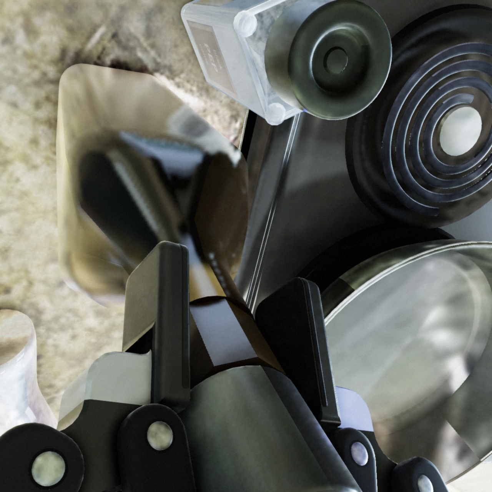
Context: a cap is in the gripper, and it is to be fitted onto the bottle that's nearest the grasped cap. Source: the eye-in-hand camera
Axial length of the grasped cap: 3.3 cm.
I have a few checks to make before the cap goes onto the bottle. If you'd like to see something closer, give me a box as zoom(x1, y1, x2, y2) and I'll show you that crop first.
zoom(80, 252, 320, 492)
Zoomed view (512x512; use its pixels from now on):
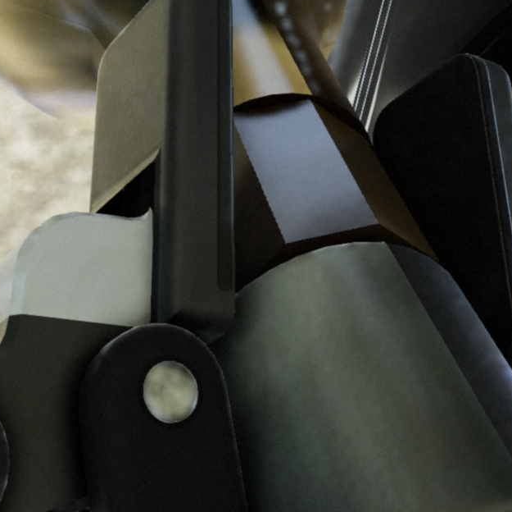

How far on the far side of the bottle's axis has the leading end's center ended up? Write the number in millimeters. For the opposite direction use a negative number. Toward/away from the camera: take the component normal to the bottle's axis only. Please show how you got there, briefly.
Leading end at (324, 354), bottle at (334, 323)
Gap along the axis ≈ 3.1 mm
Pushed straight on, it lands at (315, 333)
Its miss has a component of 1.1 px away from the camera
Scale that way ≈ 6.89 px/mm
Offset = 1.1 / 6.89 = 0.2 mm
So: 0.2

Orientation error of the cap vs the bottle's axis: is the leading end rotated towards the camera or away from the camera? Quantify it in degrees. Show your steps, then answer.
If it were straight, the cap would be seen about 46° from end-on
It's seen about 50° from end-on
Its back end leans 50 - 46 = 4° away from the camera, so its leading end points towards the camera
So: 4° towards
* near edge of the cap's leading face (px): (280, 254)
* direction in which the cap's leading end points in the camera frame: [-0.35, -0.45, 0.82]
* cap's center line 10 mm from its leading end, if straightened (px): (354, 427)
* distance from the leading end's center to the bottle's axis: 2.2 mm
